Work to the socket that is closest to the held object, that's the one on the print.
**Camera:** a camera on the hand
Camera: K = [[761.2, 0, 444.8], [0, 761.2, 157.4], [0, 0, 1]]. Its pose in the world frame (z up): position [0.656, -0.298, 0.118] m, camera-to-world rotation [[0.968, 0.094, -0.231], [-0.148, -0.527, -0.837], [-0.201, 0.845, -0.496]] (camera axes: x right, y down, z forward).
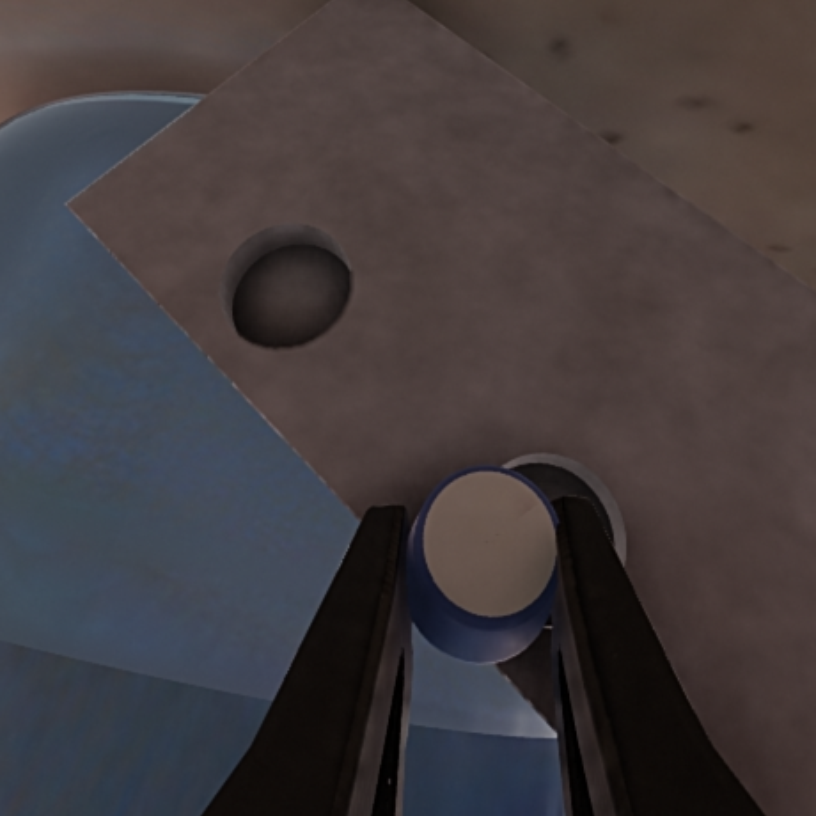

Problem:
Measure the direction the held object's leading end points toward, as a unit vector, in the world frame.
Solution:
[-0.17, -0.97, 0.18]
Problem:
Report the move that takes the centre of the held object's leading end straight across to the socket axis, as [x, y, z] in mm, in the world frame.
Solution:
[9.6, -1.4, -7.5]
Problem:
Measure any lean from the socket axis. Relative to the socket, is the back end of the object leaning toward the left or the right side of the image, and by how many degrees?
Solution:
Toward the right side, 4 degrees
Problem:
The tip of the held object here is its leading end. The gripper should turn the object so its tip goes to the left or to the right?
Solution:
So the tip goes to the right.
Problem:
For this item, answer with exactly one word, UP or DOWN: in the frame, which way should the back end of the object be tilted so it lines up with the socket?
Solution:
DOWN
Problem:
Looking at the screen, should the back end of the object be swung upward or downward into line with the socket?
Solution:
downward
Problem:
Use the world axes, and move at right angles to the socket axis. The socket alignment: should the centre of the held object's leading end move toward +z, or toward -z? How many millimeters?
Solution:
-z, 7.5 mm
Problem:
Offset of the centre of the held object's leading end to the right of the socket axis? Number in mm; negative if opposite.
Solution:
-11.0
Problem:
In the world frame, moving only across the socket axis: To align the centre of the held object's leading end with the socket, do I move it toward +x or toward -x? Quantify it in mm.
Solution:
+x, 9.6 mm
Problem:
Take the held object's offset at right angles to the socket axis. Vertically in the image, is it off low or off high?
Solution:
Low
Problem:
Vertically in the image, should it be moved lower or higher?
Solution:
Higher
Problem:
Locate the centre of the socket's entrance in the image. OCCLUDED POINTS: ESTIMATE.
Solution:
(547, 536)
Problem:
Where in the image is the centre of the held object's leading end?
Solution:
(477, 572)
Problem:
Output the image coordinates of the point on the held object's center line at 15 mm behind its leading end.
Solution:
(489, 541)
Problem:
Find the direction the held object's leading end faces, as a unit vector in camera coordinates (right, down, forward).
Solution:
[-0.05, 0.65, 0.76]
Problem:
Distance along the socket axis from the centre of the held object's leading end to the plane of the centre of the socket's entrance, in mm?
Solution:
Can't tell exactly when looking along the axis: about 5 to 19 mm. A look from the side would help.
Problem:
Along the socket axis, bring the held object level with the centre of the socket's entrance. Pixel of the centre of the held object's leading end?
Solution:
(474, 576)
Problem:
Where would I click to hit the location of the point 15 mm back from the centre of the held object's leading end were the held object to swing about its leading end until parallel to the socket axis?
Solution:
(482, 567)
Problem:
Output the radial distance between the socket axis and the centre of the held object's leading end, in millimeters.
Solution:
12.3 mm
